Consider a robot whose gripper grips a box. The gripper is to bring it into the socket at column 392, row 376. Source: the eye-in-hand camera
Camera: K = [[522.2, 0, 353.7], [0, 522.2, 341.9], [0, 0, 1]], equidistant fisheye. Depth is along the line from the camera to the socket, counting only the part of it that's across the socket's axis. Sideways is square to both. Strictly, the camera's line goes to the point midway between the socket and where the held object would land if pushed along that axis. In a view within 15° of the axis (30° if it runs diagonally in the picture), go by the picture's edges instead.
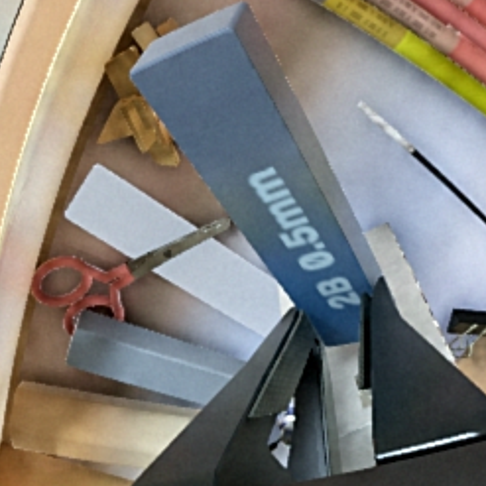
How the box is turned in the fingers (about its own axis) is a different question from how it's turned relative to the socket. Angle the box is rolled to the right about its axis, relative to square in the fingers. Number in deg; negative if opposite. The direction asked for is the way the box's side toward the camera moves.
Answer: -8
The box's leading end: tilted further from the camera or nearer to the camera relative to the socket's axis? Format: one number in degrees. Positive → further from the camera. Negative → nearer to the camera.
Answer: +12
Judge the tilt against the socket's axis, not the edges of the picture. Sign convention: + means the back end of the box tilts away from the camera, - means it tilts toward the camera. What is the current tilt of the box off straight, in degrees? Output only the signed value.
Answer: -12
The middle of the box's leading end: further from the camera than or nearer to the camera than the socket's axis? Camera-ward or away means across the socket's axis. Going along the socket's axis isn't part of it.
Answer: further
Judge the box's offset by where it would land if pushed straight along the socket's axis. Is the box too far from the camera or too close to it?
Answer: Too far from the camera, by 14.0 mm.
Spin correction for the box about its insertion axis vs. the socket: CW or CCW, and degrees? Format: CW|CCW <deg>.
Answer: CCW 18
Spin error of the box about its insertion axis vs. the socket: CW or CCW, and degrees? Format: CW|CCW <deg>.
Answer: CW 18
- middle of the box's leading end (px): [361, 324]
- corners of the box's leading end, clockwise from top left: [328, 312], [396, 300], [396, 338], [325, 349]
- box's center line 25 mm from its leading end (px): [332, 276]
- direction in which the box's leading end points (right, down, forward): [0.33, 0.51, 0.80]
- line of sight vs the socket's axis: 44 degrees
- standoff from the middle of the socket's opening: 12.8 mm
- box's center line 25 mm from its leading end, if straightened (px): [324, 267]
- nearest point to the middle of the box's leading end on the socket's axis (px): [376, 350]
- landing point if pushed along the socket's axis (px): [377, 349]
